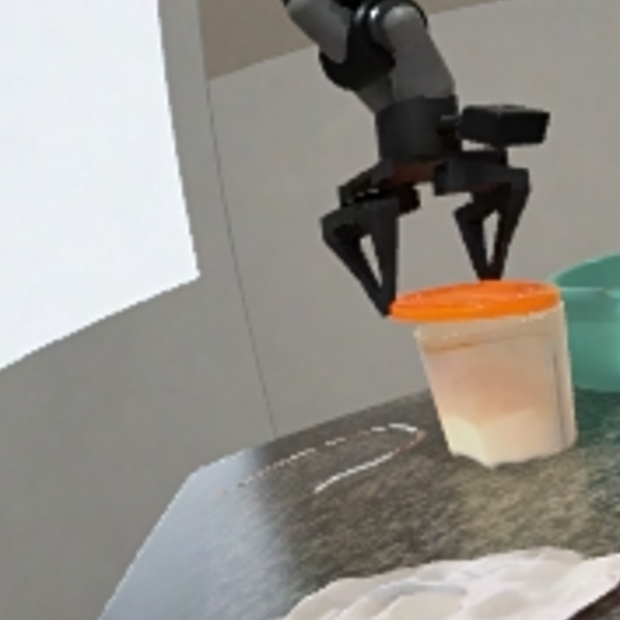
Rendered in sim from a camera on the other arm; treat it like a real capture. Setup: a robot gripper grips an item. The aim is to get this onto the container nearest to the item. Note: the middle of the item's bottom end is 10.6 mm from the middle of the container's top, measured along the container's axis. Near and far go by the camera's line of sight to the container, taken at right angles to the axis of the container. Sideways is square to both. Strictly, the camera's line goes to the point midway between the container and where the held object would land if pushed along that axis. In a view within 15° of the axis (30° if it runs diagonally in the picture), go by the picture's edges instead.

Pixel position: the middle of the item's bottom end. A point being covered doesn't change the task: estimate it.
(473, 307)
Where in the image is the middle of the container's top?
(487, 316)
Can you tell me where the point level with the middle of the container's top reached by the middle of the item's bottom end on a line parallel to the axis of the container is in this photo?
(476, 322)
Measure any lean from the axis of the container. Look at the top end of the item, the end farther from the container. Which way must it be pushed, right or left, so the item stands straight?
Left
